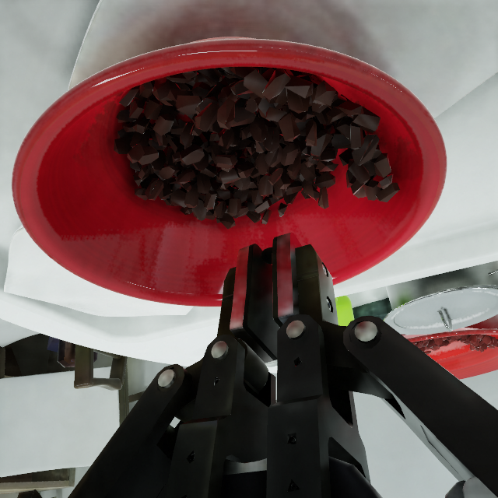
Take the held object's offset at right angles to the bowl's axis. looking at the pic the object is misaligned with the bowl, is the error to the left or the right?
to the right
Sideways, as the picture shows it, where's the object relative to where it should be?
Too far right
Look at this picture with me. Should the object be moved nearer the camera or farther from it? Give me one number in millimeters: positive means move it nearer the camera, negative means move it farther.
-12 mm
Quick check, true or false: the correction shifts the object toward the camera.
False
